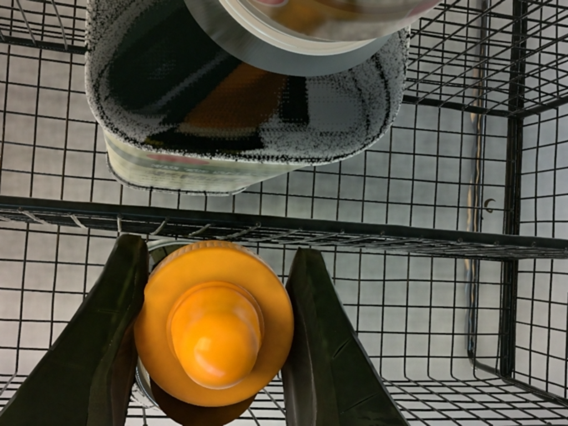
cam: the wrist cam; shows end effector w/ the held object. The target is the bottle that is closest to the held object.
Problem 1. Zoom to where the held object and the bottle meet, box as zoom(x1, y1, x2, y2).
zoom(50, 96, 380, 426)
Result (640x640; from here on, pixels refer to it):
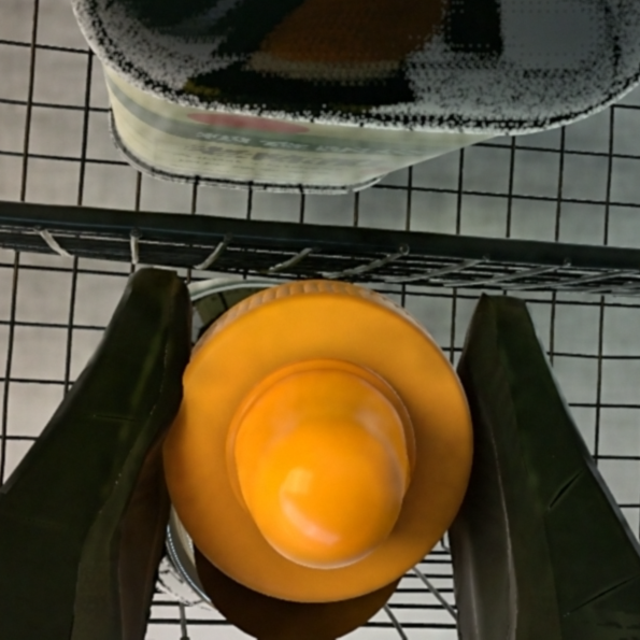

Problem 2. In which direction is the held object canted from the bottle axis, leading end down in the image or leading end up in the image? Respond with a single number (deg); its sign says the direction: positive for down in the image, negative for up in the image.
0

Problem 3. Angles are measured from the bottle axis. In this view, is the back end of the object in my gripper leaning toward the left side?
Yes

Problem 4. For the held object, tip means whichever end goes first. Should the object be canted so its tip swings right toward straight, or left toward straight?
Left

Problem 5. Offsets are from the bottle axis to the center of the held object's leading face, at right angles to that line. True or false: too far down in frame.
False
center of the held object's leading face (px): (317, 422)
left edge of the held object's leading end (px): (171, 425)
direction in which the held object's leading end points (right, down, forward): [-0.14, 0.02, 0.99]
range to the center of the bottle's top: 14.8 cm

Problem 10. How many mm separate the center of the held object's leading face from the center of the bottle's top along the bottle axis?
Hard to tell when looking along the axis: roughly 0 to 11 mm. A side view would help.
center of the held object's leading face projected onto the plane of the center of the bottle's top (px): (310, 416)
